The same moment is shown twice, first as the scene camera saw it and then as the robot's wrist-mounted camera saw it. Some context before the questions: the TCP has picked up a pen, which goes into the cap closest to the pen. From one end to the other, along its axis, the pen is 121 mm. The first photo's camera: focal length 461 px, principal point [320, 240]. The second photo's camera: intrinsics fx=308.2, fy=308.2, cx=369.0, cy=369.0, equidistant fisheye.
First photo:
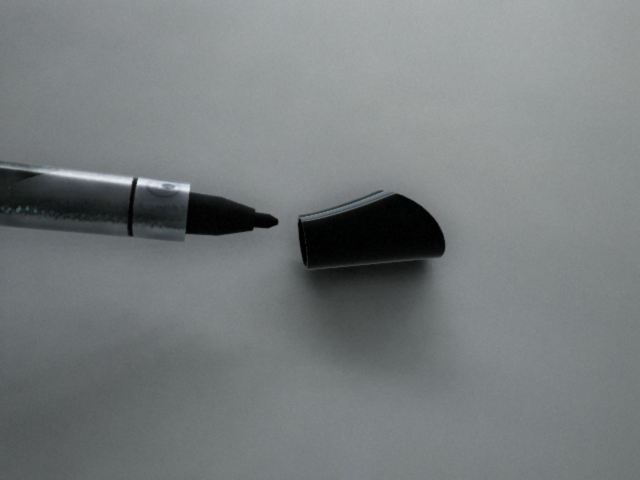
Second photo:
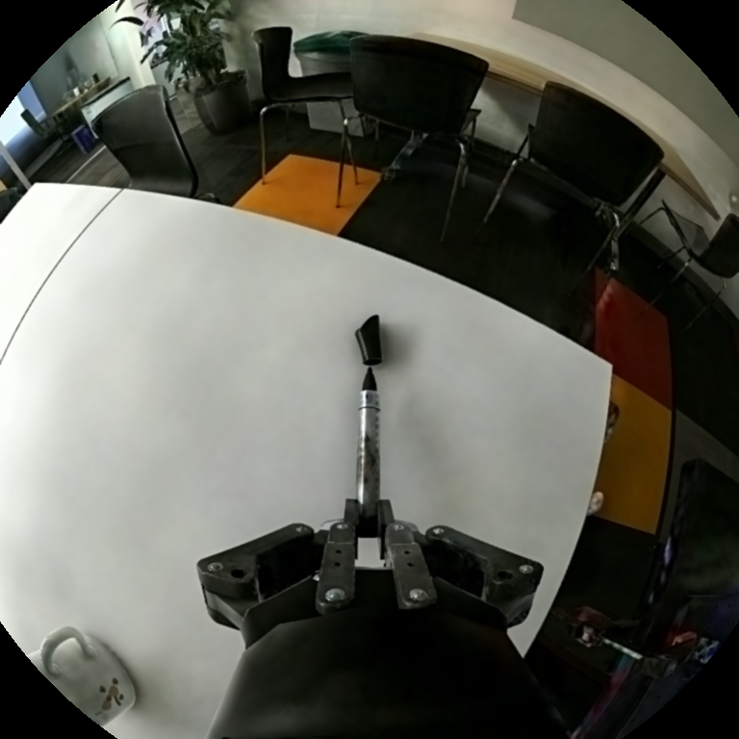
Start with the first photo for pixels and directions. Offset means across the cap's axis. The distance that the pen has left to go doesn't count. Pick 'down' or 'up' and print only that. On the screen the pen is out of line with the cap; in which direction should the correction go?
down
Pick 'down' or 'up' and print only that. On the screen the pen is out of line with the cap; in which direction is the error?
up
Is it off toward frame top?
Yes
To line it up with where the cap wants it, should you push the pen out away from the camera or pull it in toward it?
Push out
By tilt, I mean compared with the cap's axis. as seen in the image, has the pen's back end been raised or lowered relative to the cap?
it's been raised.
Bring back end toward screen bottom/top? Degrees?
Toward screen bottom, 13°
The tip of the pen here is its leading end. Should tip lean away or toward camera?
toward
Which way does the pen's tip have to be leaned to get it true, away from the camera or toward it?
Toward
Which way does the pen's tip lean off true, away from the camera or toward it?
Away
